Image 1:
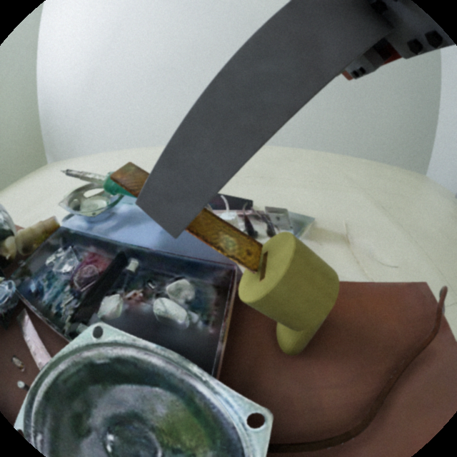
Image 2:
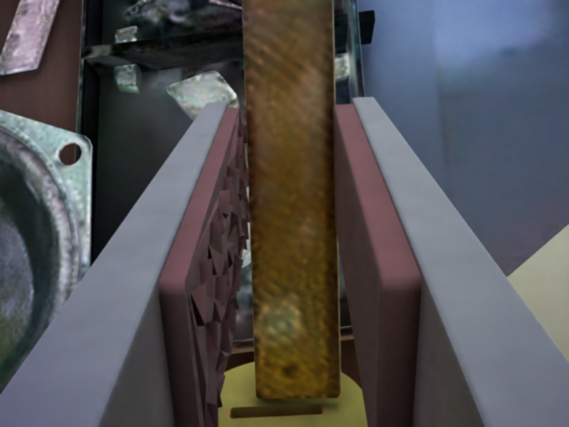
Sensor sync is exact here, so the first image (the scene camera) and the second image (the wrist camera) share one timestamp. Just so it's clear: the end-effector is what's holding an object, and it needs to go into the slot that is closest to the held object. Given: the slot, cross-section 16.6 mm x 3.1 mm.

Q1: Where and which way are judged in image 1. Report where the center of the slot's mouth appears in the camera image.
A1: (264, 265)

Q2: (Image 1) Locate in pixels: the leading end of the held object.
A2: (260, 259)

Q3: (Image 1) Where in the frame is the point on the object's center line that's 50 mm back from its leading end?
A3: (159, 195)

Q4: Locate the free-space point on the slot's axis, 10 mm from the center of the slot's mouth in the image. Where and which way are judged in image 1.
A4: (244, 251)

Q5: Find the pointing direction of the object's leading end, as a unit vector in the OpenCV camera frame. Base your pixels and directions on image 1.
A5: [0.84, 0.53, 0.08]

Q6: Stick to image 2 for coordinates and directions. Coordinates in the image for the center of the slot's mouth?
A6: (276, 410)

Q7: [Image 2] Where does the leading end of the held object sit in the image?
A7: (297, 399)

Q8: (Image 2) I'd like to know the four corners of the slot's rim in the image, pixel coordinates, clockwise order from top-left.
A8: (230, 407), (322, 403), (323, 414), (229, 418)

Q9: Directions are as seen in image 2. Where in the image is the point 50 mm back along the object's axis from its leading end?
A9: (288, 120)

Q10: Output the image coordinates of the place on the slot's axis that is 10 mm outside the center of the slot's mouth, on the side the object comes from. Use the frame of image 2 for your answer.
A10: (272, 362)

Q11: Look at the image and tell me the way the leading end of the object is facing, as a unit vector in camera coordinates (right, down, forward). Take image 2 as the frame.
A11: [0.03, 0.97, 0.23]

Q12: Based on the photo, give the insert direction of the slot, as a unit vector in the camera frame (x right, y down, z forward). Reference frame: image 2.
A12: [0.06, 0.94, 0.33]

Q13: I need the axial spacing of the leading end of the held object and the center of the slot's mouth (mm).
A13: 0.9 mm

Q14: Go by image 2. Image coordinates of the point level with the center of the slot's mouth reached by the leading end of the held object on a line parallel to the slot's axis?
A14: (297, 403)

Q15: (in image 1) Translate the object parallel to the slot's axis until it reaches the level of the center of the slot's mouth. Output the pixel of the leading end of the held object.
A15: (262, 261)

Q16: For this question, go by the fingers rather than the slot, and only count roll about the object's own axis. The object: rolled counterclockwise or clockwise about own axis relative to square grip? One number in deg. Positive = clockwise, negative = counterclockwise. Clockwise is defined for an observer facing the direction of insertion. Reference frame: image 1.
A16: 10

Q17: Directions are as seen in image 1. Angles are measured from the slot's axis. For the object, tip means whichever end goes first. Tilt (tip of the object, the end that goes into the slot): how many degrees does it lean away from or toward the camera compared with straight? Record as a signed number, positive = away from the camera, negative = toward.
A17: -5°

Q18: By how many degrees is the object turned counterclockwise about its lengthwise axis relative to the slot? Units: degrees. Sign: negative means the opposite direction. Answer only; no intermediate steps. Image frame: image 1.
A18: -10

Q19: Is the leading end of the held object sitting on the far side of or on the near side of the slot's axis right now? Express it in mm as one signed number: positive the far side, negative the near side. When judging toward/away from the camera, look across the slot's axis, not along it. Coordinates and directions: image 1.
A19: 4.1
